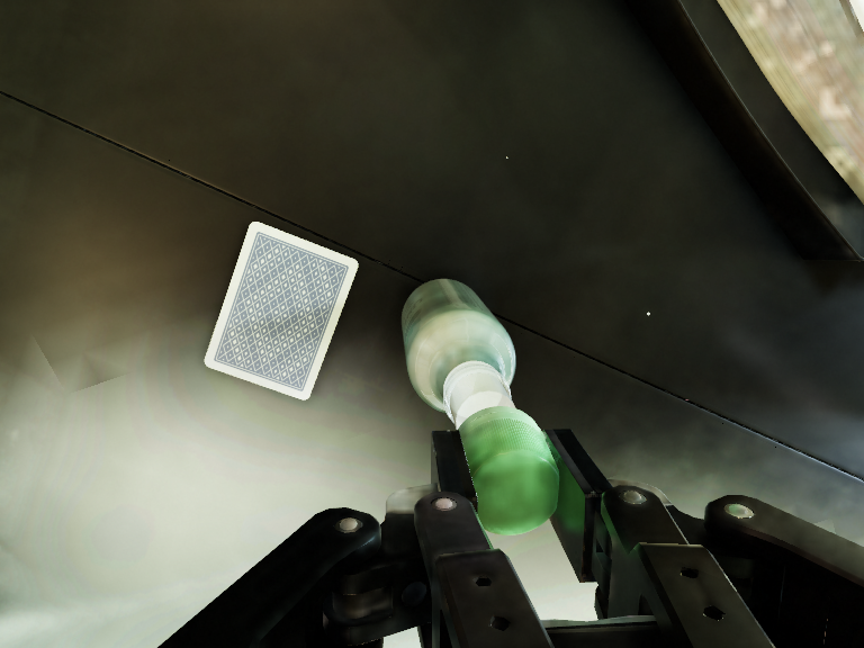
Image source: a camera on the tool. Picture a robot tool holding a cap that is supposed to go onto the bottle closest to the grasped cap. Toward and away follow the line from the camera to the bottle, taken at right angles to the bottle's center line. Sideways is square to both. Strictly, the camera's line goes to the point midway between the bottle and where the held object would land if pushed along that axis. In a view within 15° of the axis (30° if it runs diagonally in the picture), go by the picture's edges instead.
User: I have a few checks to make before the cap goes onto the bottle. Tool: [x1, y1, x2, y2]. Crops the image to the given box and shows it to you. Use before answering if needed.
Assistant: [360, 310, 570, 520]
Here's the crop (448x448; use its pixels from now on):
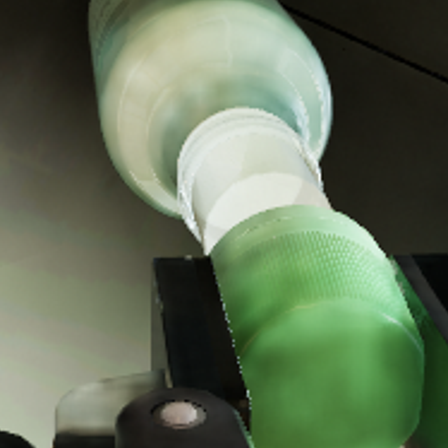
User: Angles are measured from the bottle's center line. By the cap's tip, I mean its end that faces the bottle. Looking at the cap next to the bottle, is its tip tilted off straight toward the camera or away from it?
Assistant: Its tip is tilted off toward the camera.
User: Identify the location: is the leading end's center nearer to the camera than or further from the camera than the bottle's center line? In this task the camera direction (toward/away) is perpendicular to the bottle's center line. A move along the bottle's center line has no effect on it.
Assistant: Nearer
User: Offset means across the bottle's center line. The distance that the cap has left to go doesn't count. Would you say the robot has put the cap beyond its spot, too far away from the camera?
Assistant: No
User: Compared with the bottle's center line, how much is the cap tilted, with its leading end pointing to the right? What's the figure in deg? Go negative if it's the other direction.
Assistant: 3
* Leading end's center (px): [291, 290]
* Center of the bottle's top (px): [270, 236]
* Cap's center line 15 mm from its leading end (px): [313, 357]
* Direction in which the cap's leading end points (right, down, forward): [-0.07, -0.34, 0.94]
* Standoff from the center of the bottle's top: 33 mm
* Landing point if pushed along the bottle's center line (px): [253, 200]
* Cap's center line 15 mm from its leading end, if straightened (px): [313, 342]
